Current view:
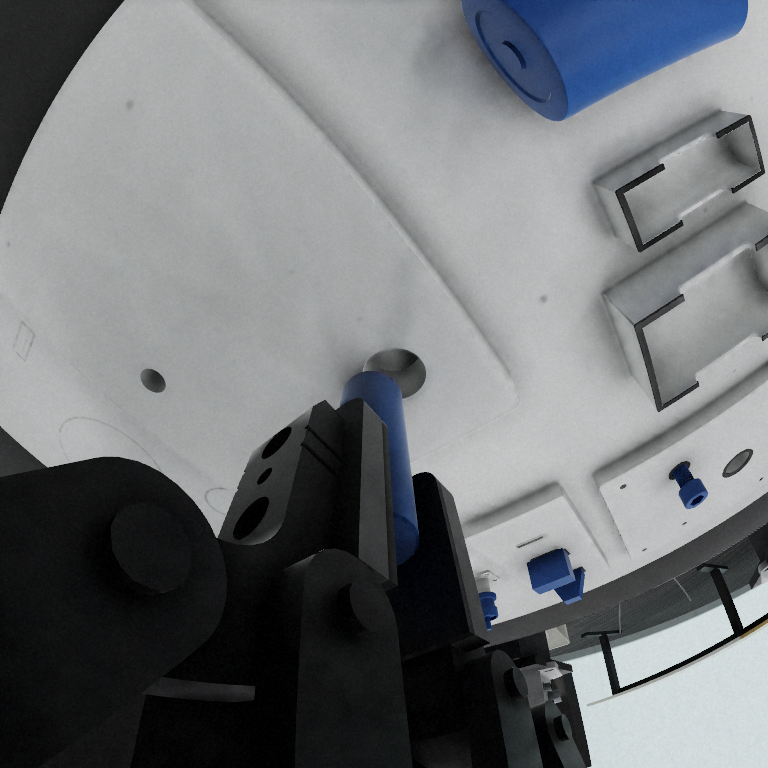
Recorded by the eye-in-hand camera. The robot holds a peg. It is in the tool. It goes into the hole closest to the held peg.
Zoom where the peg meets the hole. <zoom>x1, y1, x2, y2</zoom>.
<zoom>300, 290, 490, 480</zoom>
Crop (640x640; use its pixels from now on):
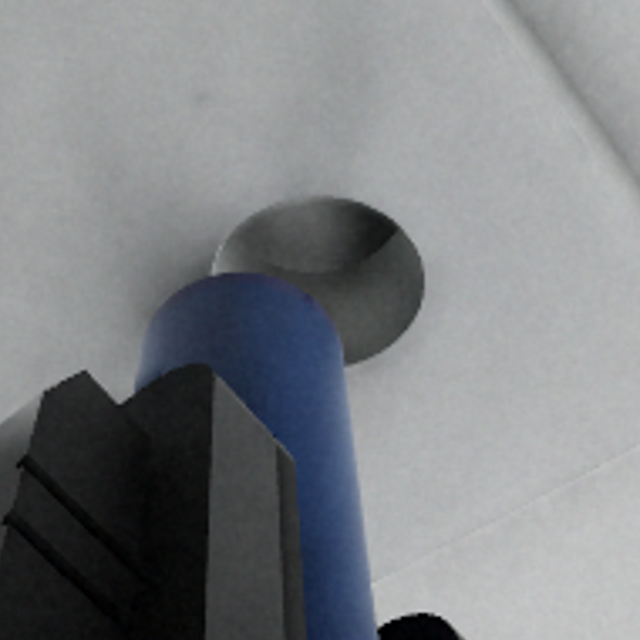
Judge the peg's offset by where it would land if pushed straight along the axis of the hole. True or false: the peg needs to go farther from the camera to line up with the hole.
False
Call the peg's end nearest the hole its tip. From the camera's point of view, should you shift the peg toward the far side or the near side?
The near side
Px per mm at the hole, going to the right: 12.6
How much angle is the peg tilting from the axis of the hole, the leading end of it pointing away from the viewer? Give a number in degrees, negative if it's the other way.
11
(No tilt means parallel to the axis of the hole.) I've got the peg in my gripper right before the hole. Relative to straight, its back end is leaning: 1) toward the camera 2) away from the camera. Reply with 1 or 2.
1
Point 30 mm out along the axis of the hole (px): (327, 572)
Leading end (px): (241, 361)
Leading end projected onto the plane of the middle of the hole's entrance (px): (242, 327)
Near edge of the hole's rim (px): (319, 197)
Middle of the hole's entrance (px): (317, 287)
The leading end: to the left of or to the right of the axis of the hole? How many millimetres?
6 mm left
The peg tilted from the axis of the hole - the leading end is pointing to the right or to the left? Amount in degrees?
1° left
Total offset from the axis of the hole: 7 mm
